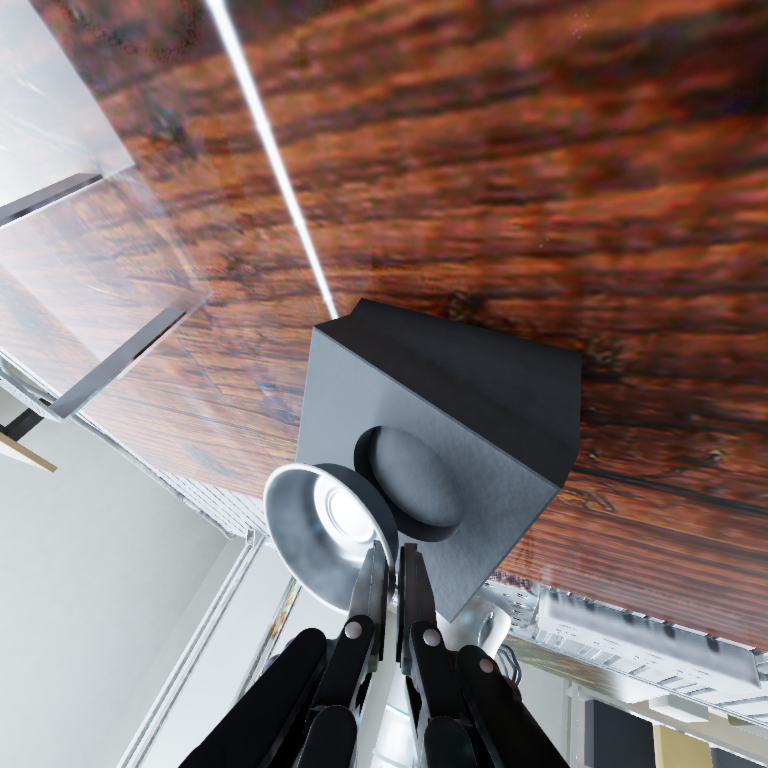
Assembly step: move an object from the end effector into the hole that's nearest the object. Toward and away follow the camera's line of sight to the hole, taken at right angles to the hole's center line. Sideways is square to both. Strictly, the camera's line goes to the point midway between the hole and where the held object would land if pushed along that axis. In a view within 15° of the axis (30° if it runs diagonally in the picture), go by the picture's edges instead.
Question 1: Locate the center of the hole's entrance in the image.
[402, 485]
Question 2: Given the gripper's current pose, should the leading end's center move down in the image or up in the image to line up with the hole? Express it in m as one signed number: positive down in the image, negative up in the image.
0.007
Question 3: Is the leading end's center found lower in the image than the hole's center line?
no
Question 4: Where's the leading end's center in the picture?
[350, 514]
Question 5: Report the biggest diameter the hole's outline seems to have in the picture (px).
135
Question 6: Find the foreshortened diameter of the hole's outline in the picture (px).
84
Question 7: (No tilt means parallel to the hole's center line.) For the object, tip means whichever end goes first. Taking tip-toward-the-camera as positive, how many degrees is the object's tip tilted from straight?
-7 degrees
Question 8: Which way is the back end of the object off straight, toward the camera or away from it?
Toward the camera, by 7°.
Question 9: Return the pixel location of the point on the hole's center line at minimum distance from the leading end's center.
[368, 517]
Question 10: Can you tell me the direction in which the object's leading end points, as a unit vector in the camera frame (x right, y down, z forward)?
[0.54, -0.28, 0.79]
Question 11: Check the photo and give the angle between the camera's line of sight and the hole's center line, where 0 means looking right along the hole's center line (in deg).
51
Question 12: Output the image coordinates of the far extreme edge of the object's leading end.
[327, 537]
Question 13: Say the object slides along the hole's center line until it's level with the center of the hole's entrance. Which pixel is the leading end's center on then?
[385, 483]
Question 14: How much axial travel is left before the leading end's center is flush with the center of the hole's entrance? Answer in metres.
0.028 m
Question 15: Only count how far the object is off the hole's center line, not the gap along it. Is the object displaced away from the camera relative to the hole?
Yes
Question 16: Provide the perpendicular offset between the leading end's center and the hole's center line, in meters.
0.012
